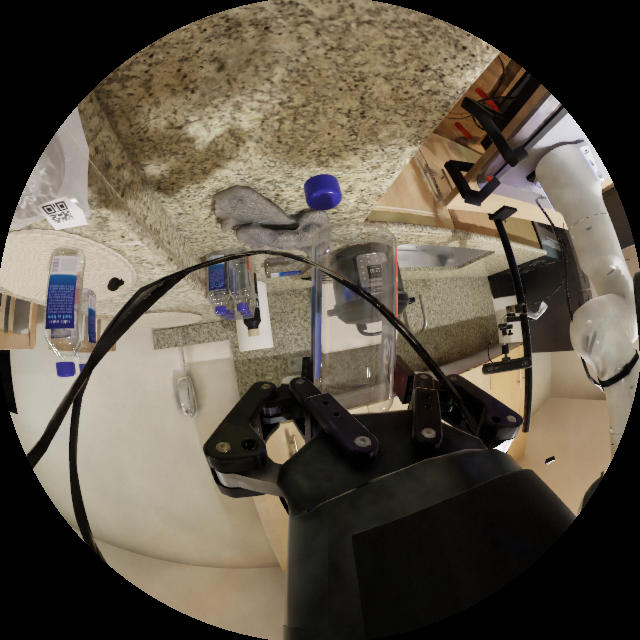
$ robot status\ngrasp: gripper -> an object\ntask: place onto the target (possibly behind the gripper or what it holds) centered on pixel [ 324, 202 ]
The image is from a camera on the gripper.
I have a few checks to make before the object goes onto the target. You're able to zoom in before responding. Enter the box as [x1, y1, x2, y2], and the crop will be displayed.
[230, 120, 480, 370]
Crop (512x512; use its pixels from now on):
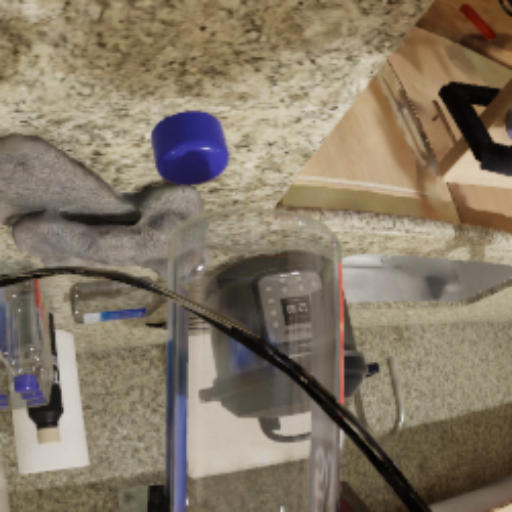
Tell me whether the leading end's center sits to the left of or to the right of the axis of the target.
Right
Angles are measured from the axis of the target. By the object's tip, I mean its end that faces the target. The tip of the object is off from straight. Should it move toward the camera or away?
away
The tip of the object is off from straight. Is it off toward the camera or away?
toward
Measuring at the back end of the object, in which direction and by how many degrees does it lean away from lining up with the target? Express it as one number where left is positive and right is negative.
+11°
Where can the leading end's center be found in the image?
(252, 231)
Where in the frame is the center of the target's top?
(194, 169)
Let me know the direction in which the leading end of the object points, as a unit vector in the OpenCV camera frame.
[0.01, -1.00, -0.02]
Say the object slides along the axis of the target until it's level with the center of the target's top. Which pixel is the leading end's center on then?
(235, 161)
